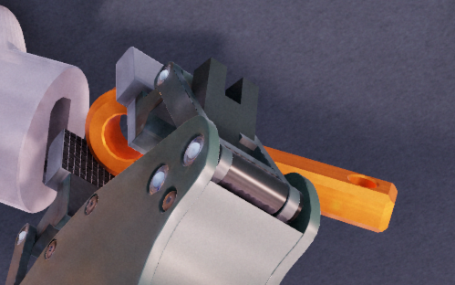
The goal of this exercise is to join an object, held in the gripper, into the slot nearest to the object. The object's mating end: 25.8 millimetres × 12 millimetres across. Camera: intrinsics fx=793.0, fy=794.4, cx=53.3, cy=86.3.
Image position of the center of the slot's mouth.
(56, 140)

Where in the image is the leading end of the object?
(90, 118)

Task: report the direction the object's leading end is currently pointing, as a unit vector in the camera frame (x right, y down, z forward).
[-0.88, -0.25, 0.41]

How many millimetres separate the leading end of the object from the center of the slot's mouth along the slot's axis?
10 mm

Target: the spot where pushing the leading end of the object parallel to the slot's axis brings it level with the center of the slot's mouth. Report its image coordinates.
(59, 109)

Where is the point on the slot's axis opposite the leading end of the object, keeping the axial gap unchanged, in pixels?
(86, 149)

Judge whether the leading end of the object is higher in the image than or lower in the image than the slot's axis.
higher

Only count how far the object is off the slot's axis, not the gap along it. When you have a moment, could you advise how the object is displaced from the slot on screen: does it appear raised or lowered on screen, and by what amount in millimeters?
Raised, 9 mm

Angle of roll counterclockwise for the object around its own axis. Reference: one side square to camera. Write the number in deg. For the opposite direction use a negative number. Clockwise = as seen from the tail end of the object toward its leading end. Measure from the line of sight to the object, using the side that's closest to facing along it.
22

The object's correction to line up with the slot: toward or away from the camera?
Away

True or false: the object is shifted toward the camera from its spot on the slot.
True

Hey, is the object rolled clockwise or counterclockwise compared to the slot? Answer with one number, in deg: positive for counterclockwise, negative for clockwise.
-2

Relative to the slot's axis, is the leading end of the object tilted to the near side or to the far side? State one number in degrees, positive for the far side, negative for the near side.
1
